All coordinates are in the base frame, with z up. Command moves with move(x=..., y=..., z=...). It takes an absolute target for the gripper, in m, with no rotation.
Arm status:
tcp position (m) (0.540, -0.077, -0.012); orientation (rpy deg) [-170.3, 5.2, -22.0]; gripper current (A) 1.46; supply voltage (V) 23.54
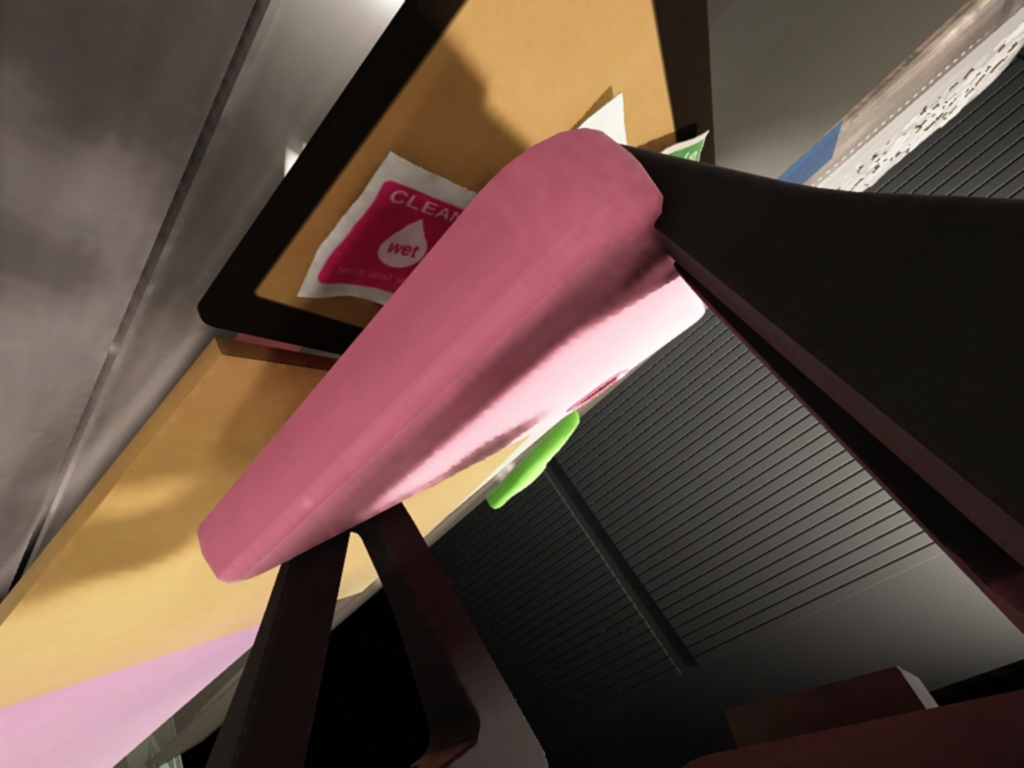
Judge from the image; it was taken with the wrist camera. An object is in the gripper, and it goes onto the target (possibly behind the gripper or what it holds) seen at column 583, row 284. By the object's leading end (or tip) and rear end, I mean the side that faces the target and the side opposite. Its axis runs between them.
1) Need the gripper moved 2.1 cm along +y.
move(x=0.540, y=-0.056, z=-0.012)
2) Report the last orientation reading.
[-170.3, 5.2, -22.0]
